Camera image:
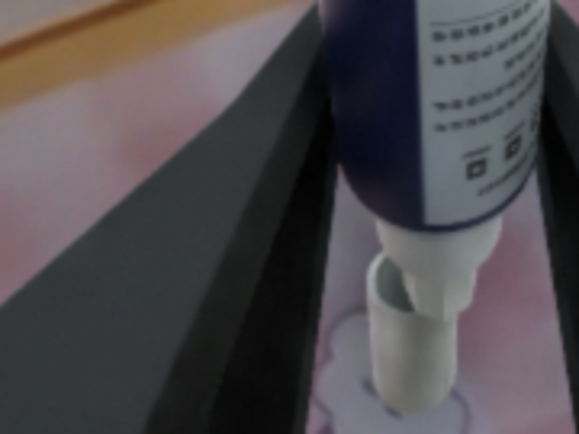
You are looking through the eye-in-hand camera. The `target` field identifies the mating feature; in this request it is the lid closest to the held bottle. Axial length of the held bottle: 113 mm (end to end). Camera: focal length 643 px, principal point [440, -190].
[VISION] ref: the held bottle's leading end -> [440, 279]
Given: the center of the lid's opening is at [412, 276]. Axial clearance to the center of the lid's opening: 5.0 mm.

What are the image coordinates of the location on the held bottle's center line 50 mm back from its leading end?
[437, 101]

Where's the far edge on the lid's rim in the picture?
[413, 245]

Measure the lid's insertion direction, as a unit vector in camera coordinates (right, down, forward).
[0.01, 0.99, 0.15]

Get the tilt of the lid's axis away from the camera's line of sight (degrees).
46°

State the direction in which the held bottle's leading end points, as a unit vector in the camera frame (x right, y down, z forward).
[0.01, 0.89, 0.46]

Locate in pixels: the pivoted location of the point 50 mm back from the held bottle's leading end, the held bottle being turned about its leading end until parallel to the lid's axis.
[437, 34]

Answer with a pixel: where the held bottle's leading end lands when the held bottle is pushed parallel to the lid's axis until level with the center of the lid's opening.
[440, 302]

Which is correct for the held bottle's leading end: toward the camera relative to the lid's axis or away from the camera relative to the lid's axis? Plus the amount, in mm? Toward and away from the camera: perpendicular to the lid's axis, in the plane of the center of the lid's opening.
toward, 6.0 mm

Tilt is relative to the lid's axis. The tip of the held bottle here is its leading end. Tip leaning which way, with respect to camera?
Away from the camera.

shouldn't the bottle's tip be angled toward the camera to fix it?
yes
